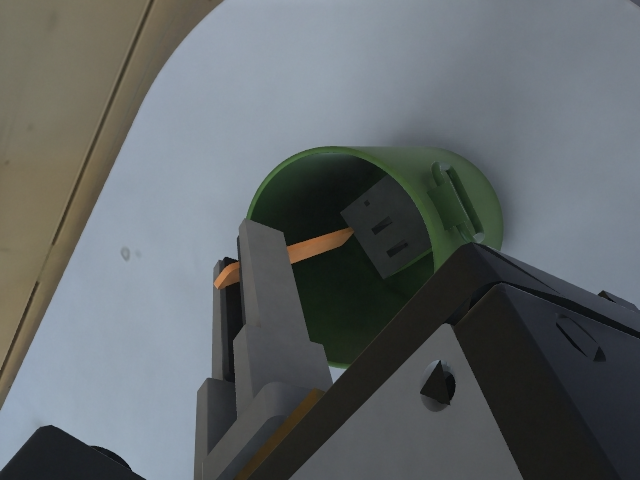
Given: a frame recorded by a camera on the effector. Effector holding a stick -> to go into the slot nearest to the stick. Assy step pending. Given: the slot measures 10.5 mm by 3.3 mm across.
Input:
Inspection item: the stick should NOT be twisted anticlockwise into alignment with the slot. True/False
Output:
True
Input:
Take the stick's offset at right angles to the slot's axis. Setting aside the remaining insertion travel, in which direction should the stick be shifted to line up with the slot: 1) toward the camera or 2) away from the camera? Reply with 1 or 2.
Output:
1
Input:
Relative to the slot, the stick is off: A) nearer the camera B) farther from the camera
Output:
B
